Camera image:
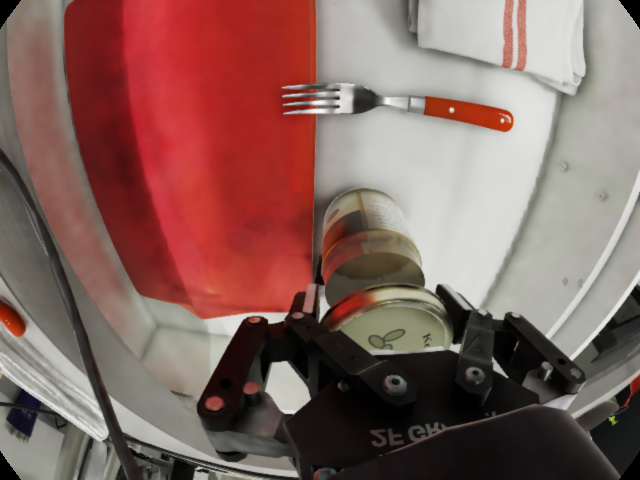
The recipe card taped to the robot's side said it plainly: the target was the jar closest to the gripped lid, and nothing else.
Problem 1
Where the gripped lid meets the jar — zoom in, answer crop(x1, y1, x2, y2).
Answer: crop(290, 170, 530, 410)
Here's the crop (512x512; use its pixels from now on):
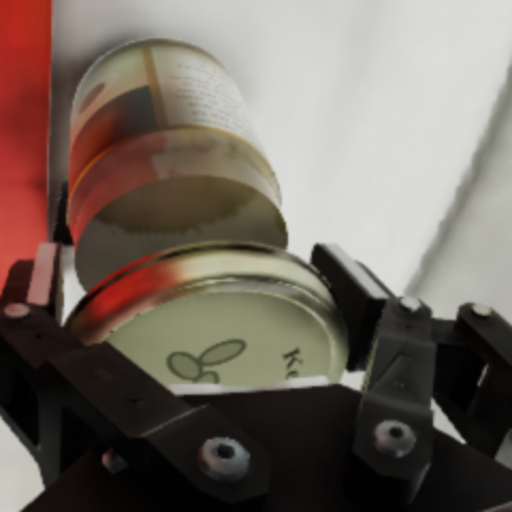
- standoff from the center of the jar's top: 39.0 mm
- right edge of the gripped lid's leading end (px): (339, 325)
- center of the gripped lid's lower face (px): (201, 358)
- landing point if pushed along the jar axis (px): (183, 251)
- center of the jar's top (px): (183, 260)
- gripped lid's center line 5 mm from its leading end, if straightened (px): (203, 374)

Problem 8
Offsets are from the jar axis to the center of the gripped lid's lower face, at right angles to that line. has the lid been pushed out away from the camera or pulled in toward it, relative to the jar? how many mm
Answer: pulled in toward the camera, 4.2 mm

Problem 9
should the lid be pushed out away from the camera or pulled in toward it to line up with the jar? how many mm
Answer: pushed out away from the camera, 4.2 mm

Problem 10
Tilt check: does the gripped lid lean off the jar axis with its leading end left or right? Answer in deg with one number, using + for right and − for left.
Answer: -2

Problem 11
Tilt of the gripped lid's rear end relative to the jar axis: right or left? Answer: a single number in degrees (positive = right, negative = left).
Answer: 2

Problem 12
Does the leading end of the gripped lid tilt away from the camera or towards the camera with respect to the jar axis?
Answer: away
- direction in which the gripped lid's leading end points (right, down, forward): [0.03, -0.43, 0.90]
